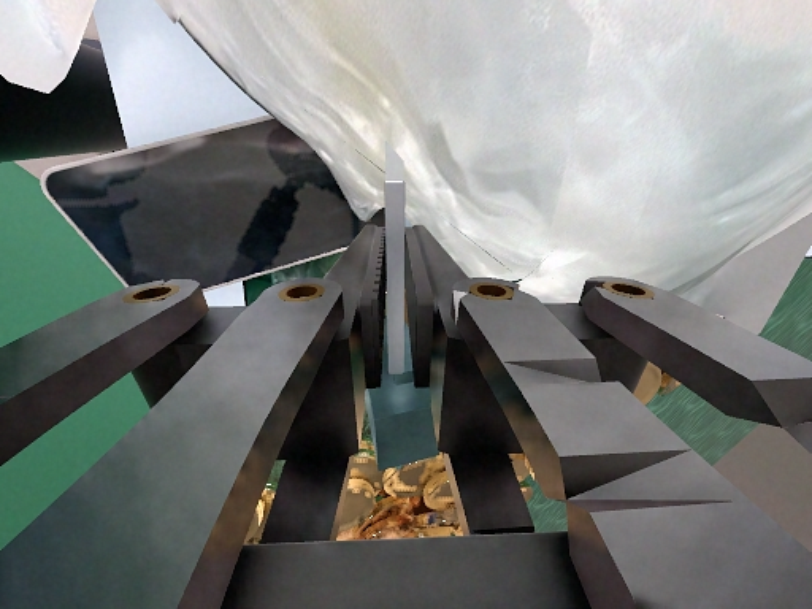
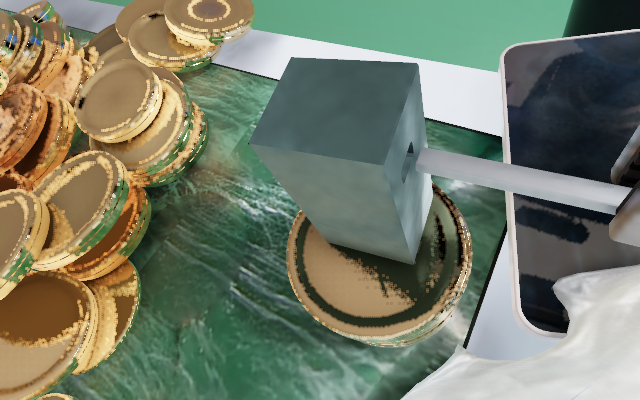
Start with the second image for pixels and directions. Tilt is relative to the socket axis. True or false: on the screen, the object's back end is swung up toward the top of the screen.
False
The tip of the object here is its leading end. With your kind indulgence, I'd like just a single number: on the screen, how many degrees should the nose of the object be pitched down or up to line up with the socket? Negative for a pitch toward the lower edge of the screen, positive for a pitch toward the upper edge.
-3°
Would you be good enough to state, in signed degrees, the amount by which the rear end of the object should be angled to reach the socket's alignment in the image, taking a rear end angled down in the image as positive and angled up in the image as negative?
-3°
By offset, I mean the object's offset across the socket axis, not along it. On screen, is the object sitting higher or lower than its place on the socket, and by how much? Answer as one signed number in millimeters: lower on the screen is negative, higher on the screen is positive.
+1.6 mm
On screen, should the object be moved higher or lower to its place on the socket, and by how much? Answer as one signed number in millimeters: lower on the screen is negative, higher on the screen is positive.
-1.6 mm
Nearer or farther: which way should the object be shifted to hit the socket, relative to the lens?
Nearer
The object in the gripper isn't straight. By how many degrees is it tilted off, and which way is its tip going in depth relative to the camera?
3°, tip toward the camera
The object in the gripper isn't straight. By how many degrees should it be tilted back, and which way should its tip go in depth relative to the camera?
3°, tip away from the camera
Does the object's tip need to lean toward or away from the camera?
It needs to lean away from the camera.
